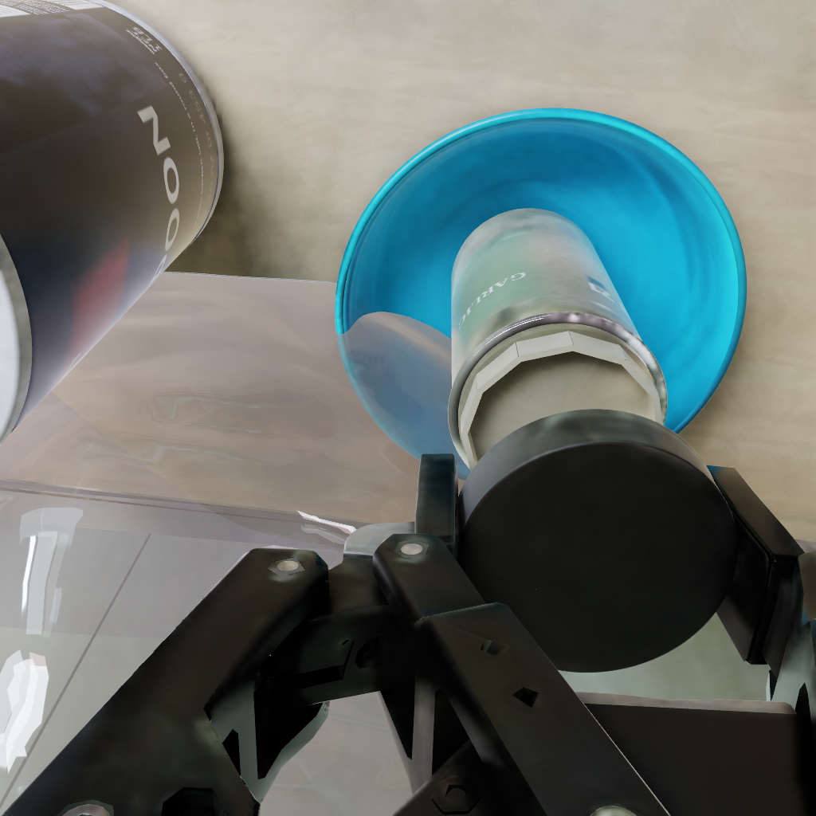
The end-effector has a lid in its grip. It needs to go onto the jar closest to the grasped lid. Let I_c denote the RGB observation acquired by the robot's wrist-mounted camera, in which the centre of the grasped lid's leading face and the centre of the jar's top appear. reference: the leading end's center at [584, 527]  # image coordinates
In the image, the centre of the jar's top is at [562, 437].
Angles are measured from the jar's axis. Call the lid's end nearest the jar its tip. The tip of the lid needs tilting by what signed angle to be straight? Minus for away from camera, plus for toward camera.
+3.8°
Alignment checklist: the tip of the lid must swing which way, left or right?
right
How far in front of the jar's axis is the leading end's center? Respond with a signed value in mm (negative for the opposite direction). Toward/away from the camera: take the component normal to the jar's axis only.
-3.9
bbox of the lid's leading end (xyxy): [452, 408, 717, 631]
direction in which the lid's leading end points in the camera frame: [0.03, -0.41, 0.91]
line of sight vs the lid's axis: 34.2°
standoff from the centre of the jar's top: 27.2 mm
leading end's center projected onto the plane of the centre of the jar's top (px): [565, 452]
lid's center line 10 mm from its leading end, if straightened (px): [592, 561]
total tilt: 4.2°
